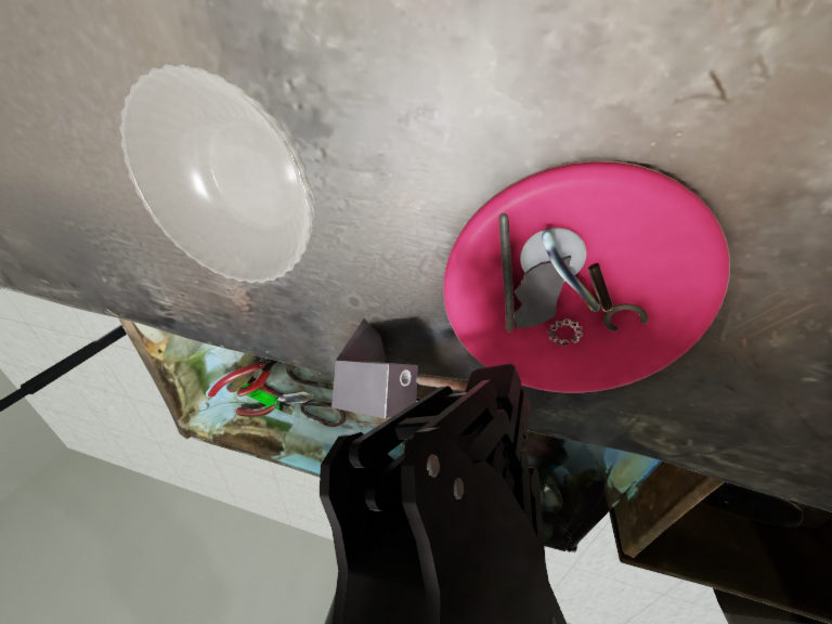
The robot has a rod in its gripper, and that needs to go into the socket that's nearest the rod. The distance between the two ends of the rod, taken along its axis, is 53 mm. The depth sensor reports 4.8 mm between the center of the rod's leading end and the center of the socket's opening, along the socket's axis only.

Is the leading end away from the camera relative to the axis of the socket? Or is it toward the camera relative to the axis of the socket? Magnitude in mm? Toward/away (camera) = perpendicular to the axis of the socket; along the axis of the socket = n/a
3.2 mm away

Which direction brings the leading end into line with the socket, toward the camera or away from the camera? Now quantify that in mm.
3.2 mm toward

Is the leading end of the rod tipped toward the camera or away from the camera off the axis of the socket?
away

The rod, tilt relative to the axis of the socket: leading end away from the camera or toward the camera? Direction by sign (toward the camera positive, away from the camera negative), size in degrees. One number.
-8.1

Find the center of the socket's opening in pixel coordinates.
(405, 377)

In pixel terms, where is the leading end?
(417, 378)

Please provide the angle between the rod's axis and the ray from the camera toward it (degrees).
45.0

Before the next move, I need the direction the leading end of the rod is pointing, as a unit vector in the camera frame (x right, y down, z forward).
[-0.70, 0.05, 0.71]

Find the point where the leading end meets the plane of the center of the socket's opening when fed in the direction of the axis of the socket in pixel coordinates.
(409, 378)

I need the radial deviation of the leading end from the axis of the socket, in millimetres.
3.2
